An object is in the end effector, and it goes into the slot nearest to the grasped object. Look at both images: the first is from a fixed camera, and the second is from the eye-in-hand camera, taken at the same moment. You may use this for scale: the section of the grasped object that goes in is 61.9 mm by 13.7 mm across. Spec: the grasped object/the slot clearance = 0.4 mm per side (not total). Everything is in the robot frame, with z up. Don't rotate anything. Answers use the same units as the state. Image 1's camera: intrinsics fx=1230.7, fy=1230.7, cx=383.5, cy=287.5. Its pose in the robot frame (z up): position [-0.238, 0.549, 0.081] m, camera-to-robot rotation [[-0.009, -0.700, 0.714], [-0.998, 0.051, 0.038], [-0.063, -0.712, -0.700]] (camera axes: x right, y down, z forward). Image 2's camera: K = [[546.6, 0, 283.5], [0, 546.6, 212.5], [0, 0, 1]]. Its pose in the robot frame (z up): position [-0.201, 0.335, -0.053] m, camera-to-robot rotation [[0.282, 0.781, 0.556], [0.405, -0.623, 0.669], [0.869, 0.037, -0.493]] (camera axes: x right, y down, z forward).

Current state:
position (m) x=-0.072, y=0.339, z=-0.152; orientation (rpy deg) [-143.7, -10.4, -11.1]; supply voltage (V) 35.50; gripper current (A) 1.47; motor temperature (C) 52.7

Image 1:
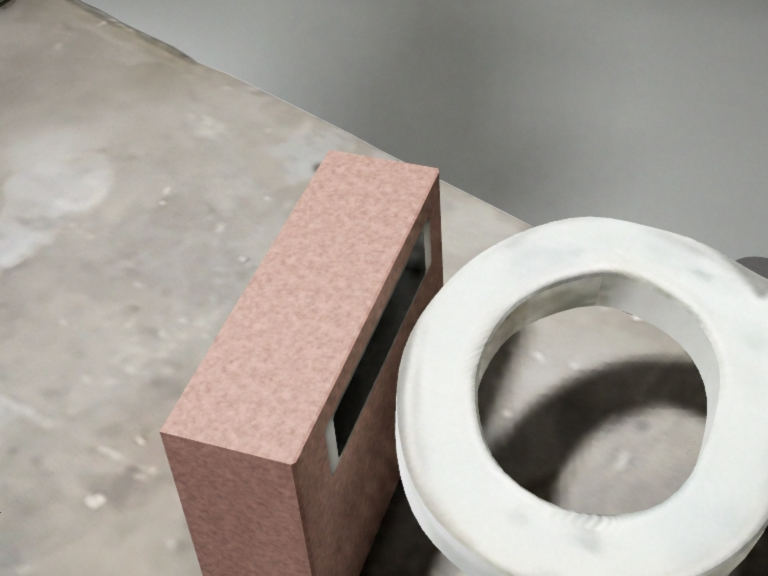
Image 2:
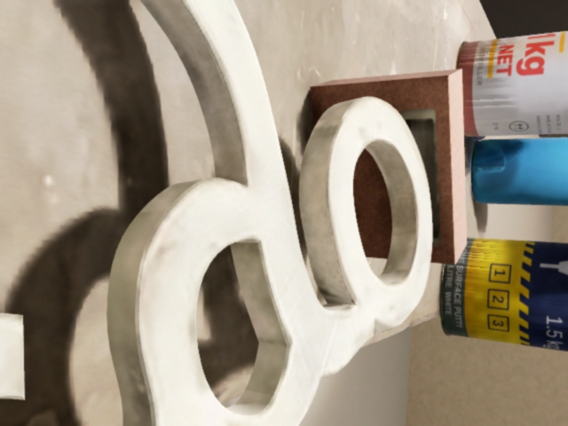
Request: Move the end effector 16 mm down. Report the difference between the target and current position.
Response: x=0.000, y=0.000, z=-0.016
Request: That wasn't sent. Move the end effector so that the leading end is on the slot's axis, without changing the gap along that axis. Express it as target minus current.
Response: x=0.006, y=-0.002, z=0.002
